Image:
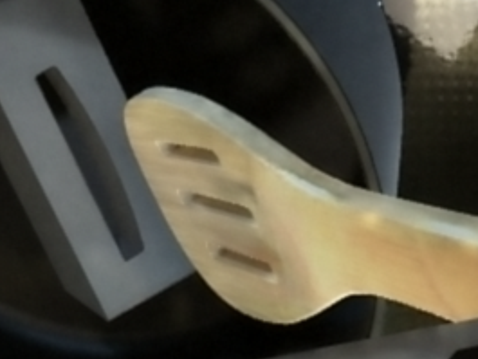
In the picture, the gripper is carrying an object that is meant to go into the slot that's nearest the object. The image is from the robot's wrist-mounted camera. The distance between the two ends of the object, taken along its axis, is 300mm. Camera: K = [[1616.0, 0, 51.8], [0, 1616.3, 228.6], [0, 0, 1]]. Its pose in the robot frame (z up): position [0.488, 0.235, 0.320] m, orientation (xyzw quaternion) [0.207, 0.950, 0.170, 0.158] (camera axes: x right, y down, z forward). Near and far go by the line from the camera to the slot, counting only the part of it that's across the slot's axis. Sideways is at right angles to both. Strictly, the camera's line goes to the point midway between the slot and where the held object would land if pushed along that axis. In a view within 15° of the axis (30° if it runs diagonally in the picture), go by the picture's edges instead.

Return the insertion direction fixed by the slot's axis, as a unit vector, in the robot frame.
[0.52, 0.00, -0.85]
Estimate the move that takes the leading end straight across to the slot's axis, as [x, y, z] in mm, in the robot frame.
[8.6, -10.4, 5.3]
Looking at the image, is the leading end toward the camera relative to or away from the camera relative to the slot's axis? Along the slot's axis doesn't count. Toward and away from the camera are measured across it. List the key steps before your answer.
Leading end at (158, 183), slot at (94, 162)
Gap along the axis ≈ 10.4 mm
Pushed straight in, it lands at (145, 178)
Its miss has a component of 53.2 px away from the camera
Scale that way ≈ 3.68 px/mm
Offset = 53.2 / 3.68 = 14.5 mm
=> away
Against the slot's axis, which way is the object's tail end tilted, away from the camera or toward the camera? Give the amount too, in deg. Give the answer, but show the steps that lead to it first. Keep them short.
If it were straight, the object would be seen about 20° from end-on
It's seen about 19° from end-on
Its tail end leans 20 - 19 = 1° toward the camera, so its leading end points away from the camera
=> 1° toward
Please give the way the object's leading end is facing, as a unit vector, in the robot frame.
[0.52, 0.03, -0.85]
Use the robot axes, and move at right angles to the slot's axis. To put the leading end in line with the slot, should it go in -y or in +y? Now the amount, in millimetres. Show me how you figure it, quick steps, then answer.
Move down in the image ≈ 1.2 mm, along [0.66, 0.64, 0.40]
Move away from the camera ≈ -14.5 mm, along [-0.54, 0.77, -0.33]
y: 1.2 × 0.64 + -14.5 × 0.77 = -10.4 mm
=> 10.4 mm -y
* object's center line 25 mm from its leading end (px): (191, 194)
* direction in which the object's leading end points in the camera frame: [-0.25, -0.13, 0.96]
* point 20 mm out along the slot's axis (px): (117, 172)
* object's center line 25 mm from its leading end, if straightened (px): (192, 197)
